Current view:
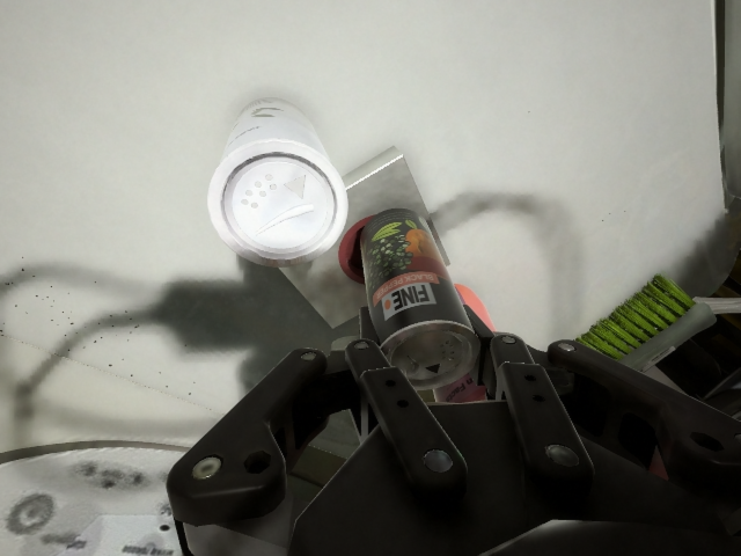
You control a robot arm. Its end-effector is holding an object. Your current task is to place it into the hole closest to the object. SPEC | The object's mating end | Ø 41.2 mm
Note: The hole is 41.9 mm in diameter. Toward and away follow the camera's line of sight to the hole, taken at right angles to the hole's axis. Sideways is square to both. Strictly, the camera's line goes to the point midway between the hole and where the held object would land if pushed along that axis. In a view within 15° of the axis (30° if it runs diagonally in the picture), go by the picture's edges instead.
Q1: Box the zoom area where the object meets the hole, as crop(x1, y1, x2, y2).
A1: crop(260, 150, 540, 430)
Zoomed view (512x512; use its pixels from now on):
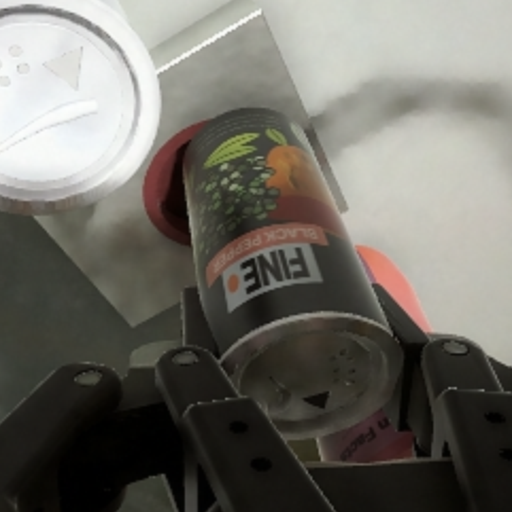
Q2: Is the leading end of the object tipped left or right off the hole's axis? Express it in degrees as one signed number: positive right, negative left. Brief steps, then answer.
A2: Leading end at (246, 164)
50 mm back along its center line: (275, 269)
If it were straight, that would be at (301, 258)
The difference has a component of 27.8 px left
At about 3.88 px/mm, that's 27.8 / 3.88 = 7.2 mm
Its tail end leans asin(7.2 / 50) = 8° that way, so its leading end points right
Final answer: 8
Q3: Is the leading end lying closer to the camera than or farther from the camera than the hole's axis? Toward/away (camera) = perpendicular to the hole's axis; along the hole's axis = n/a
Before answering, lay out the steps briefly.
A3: Leading end at (246, 164), hole at (218, 187)
Gap along the axis ≈ 4.6 mm
Pushed straight in, it lands at (242, 157)
Its miss has a component of 14.6 px closer to the camera
Scale that way ≈ 2.52 px/mm
Offset = 14.6 / 2.52 = 5.8 mm
Final answer: Closer
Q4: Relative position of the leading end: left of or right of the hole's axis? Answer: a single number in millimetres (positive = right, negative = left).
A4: 11.7
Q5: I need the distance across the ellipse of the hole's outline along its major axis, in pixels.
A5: 126
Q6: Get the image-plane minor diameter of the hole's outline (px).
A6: 103
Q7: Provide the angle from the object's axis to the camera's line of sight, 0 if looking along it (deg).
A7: 34
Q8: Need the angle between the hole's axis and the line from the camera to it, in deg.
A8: 35
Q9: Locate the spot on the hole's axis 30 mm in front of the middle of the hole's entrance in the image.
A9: (243, 239)
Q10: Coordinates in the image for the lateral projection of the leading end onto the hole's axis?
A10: (221, 194)
